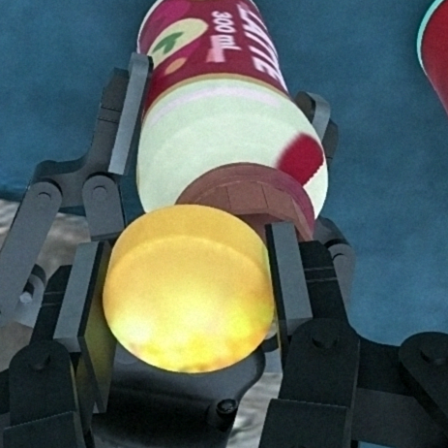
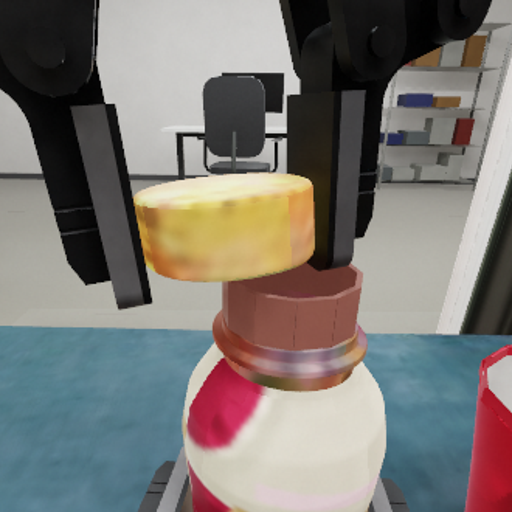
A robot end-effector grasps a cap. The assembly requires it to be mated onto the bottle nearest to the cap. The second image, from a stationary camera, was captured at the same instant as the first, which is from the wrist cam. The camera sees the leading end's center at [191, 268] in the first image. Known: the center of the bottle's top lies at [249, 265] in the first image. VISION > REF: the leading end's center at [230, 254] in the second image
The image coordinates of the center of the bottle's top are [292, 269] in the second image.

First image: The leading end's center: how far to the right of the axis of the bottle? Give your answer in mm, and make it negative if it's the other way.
-14
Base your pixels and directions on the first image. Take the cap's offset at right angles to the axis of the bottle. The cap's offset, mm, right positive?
-14 mm
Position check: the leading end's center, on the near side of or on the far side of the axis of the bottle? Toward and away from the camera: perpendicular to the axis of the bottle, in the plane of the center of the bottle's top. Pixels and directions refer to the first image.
near side
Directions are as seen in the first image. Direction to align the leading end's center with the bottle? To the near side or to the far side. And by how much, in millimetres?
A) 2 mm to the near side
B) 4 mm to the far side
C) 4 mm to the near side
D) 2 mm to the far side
B
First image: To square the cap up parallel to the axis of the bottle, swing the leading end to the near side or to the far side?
near side
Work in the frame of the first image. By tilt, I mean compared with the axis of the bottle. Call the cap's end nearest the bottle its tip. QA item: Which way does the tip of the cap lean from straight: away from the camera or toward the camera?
The tip leans 2° away from the camera.
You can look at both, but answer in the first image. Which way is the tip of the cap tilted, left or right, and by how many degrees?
Right, 4 degrees
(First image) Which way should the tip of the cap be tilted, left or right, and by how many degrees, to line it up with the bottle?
Left, 4 degrees
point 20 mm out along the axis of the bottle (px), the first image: [259, 318]
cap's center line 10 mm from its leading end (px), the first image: [190, 293]
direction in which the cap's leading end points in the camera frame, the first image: [0.09, -0.52, 0.85]
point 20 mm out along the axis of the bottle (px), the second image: [297, 184]
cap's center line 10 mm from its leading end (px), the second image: [226, 212]
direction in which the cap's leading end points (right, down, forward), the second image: [0.07, 0.92, 0.40]
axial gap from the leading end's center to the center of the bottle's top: 4 mm
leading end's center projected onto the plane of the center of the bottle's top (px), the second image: [230, 269]
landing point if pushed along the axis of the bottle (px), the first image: [190, 259]
